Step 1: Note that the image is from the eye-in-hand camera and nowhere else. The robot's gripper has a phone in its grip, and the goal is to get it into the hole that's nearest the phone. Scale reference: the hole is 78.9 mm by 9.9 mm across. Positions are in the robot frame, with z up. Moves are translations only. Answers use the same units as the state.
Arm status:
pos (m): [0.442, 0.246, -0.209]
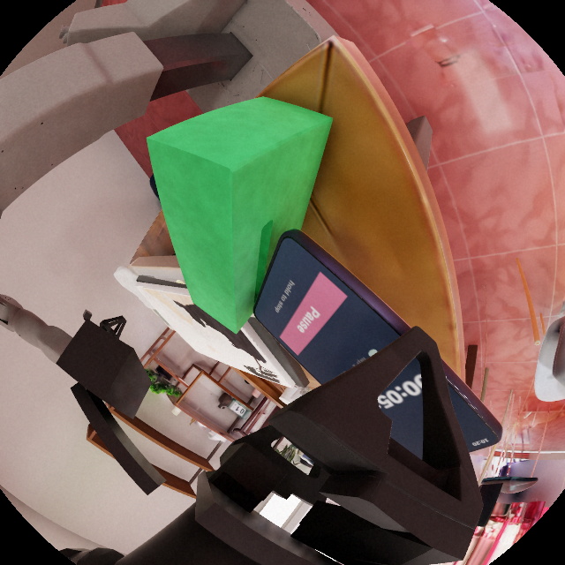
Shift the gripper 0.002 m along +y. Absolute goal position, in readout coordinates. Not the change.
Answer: [0.442, 0.248, -0.209]
